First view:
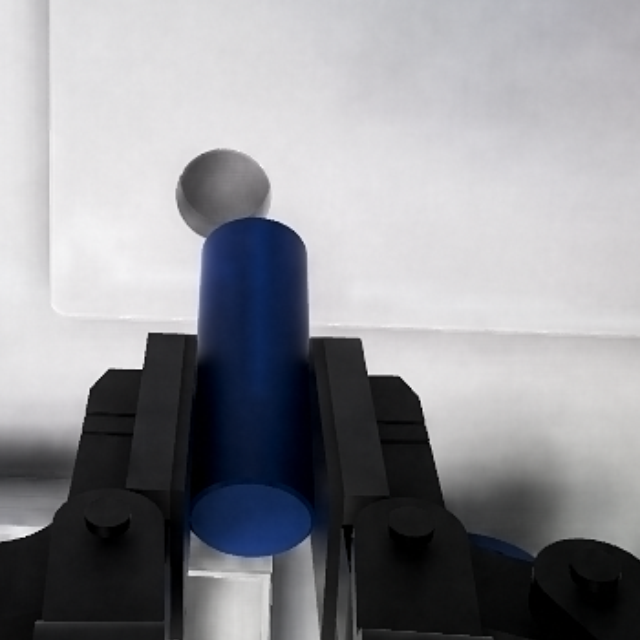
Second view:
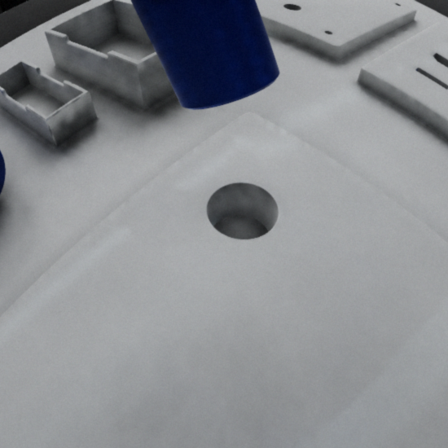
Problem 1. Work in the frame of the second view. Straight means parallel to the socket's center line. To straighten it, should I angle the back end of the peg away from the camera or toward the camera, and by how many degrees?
Toward the camera, 17 degrees
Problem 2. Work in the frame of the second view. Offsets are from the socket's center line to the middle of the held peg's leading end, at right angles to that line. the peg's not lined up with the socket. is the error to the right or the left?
to the left
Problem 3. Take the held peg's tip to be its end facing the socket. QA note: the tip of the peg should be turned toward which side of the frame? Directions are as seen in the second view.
Left
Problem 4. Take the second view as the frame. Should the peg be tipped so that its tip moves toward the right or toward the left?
Its tip should move toward the left.
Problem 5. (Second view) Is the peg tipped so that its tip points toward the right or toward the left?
Its tip points toward the right.
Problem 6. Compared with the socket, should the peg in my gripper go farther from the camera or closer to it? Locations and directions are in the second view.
It should go farther from the camera.
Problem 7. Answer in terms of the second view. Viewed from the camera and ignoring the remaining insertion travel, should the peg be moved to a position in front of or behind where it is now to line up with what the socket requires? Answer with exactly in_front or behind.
behind
